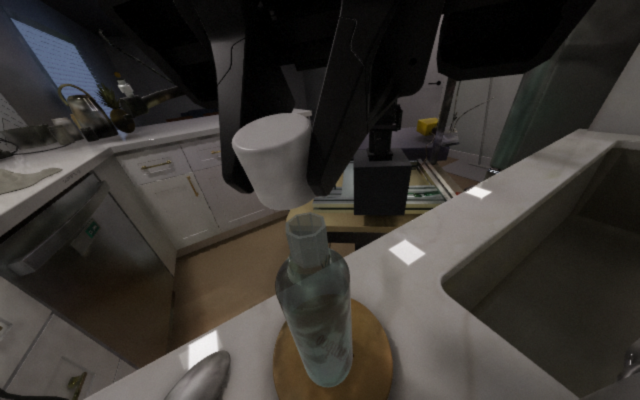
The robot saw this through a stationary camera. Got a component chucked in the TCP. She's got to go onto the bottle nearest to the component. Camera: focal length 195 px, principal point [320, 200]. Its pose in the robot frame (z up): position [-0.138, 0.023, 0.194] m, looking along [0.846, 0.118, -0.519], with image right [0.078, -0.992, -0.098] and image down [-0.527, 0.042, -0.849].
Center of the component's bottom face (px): [290, 186]
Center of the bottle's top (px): [305, 224]
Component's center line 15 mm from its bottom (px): [277, 148]
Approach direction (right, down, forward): [0.10, 0.85, 0.52]
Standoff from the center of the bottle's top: 21 mm
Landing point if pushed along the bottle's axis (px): [299, 231]
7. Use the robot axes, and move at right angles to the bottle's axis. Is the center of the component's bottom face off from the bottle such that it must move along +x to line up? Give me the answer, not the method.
Yes
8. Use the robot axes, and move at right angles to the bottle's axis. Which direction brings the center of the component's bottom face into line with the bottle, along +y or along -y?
-y
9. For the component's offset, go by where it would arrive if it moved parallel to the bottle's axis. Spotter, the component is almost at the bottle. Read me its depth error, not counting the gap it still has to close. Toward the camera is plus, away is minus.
+4 mm
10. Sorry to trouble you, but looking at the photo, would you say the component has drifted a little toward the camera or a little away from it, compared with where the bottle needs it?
toward
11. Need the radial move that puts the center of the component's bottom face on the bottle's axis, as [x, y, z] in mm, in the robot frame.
[4.5, -1.7, 0.0]
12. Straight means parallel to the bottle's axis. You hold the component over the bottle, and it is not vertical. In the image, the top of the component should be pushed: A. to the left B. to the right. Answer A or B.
B
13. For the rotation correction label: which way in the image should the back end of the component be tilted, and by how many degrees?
Right, 6°
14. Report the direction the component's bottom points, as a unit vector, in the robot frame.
[0.24, -0.04, -0.97]
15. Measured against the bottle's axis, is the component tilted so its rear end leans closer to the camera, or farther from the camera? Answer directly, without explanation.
Closer
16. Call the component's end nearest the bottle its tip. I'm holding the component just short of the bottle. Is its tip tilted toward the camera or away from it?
Away from the camera.
